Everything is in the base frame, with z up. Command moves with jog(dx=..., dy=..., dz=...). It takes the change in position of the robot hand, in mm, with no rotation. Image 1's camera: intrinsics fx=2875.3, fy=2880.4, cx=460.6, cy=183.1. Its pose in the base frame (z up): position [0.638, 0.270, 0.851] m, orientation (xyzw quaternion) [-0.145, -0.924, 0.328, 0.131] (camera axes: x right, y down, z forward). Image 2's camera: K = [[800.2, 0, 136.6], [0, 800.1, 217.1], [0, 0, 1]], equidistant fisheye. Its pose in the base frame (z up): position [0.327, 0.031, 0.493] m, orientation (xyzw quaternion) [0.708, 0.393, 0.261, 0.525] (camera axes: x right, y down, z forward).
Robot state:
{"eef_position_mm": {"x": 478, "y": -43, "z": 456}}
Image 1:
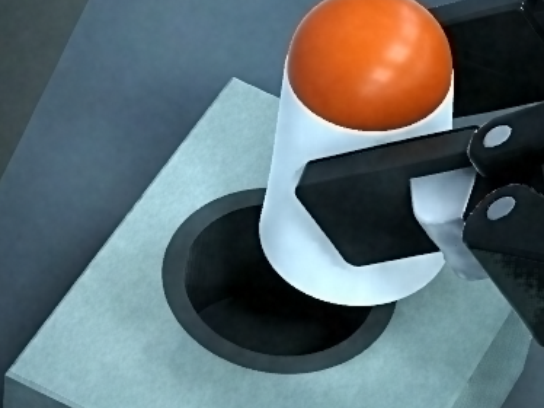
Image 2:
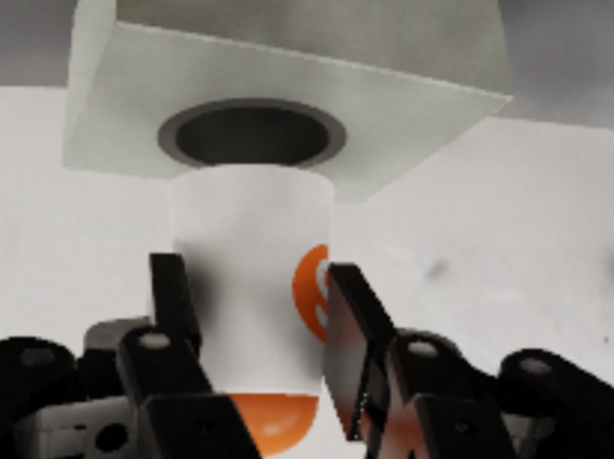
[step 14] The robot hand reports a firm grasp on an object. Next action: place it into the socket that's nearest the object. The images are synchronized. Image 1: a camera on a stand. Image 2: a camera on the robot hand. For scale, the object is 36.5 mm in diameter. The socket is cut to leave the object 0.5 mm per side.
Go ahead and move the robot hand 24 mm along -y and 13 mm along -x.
jog(dx=-13, dy=-24, dz=0)
